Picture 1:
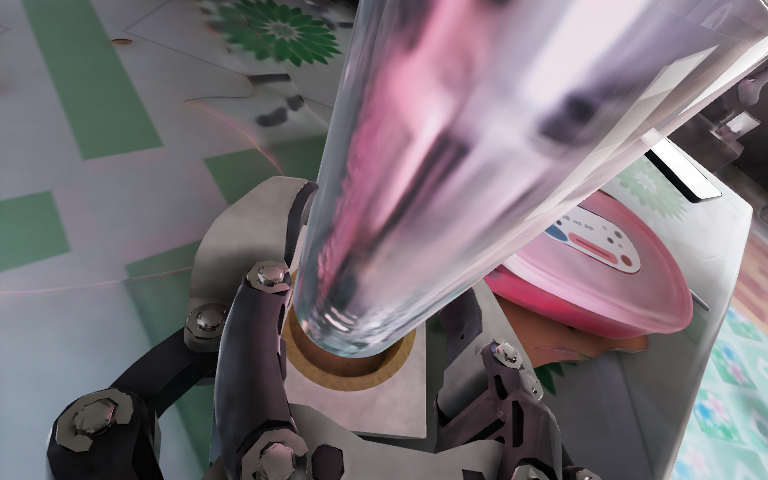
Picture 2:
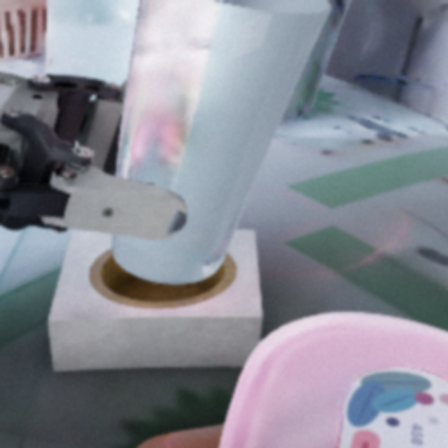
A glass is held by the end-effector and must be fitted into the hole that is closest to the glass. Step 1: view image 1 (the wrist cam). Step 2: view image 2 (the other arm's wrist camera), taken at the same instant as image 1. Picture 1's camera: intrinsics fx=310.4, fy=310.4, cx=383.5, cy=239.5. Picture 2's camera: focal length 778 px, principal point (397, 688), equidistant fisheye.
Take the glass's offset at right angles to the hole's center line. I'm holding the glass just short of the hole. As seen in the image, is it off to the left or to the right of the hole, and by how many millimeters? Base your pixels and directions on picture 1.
To the left, 2.4 mm
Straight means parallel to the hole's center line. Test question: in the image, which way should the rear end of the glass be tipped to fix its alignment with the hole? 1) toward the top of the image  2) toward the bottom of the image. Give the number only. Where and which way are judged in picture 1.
2
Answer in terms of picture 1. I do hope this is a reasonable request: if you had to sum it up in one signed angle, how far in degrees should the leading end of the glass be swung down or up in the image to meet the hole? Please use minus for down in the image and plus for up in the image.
+8.3°
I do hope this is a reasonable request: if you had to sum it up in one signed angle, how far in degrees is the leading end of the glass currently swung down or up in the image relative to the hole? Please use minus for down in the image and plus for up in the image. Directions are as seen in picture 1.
-8.3°
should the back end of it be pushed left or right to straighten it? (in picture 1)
left
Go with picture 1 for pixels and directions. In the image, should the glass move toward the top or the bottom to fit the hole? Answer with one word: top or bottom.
bottom
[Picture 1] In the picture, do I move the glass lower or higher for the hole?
Move it lower in the picture.
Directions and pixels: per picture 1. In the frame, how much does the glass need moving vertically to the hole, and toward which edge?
1.7 mm, toward the bottom edge
